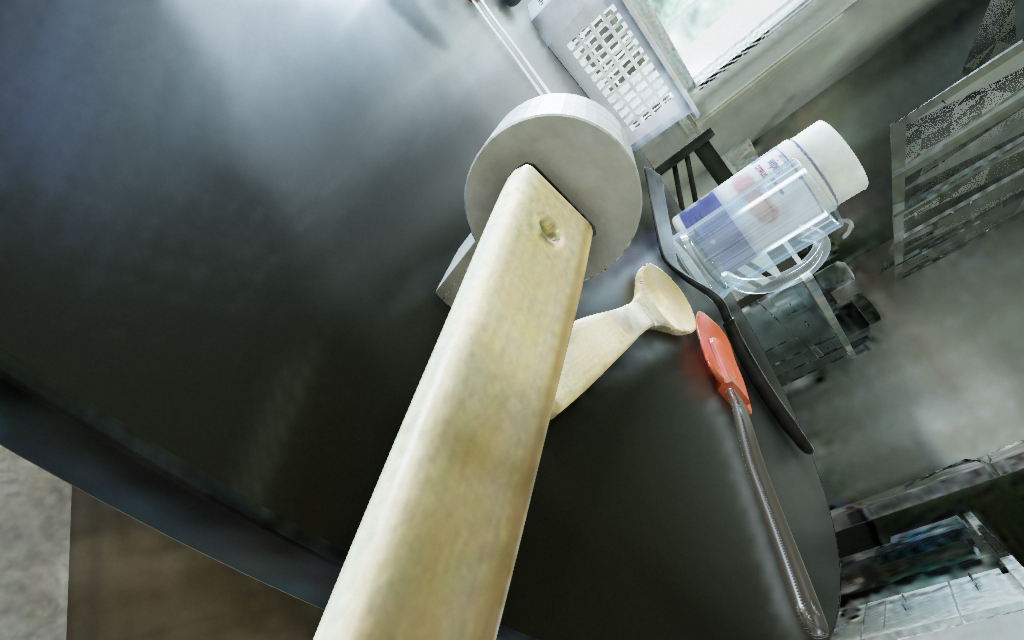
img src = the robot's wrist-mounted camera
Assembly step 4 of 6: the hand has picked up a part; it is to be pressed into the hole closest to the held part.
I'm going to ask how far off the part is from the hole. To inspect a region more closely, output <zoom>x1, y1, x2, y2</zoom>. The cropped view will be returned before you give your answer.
<zoom>370, 60, 850, 540</zoom>
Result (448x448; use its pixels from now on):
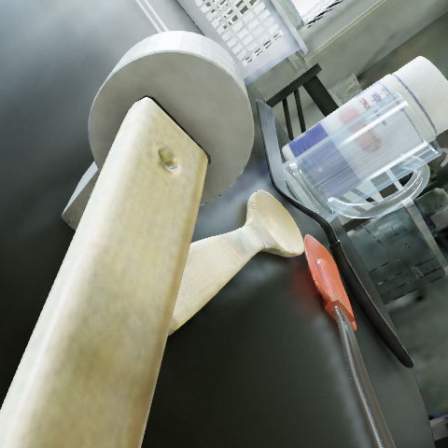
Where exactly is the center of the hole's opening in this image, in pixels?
(168, 138)
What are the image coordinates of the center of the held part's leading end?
(171, 130)
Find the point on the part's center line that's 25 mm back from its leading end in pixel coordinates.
(149, 190)
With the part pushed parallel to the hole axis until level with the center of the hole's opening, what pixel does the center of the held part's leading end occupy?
(172, 124)
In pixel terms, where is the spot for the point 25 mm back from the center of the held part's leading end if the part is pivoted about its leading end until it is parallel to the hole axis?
(164, 166)
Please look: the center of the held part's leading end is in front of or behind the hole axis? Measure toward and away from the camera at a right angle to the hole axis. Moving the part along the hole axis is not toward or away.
in front
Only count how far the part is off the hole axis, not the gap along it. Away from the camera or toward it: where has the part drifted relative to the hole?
Toward it
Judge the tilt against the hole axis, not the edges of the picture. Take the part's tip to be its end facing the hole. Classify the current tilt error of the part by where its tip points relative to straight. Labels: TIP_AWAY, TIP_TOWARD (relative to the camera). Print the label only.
TIP_TOWARD
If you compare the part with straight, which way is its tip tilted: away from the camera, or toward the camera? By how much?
Toward the camera, 17 degrees
